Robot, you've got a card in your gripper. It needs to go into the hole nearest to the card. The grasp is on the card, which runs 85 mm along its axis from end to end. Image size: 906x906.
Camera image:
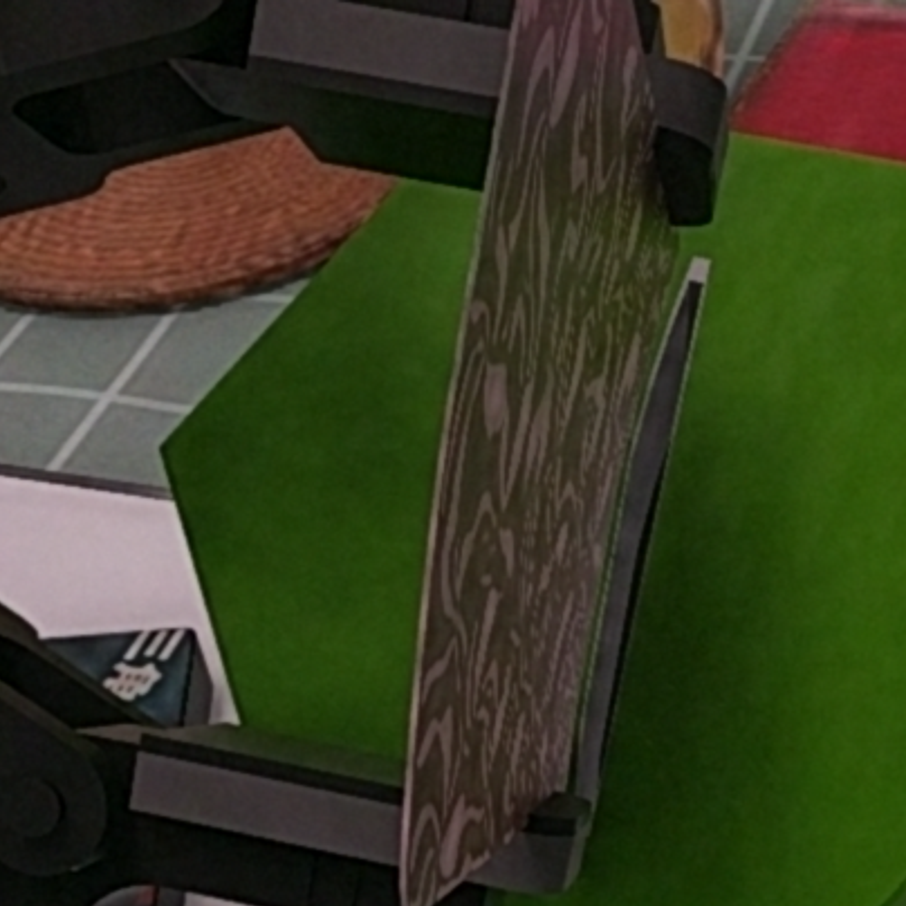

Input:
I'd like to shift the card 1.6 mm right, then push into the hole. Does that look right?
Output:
No. Swing the card's back end 4 degrees right and 10 degrees to the far side, pivoting on its leading end. Then make that move, and push it straight in.
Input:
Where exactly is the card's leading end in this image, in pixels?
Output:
(614, 526)
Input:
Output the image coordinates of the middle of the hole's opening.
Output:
(631, 542)
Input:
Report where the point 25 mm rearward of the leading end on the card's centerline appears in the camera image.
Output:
(590, 500)
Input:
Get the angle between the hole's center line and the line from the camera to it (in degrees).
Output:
15
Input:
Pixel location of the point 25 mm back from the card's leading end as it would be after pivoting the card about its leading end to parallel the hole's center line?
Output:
(603, 447)
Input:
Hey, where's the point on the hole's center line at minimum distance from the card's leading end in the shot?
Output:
(630, 528)
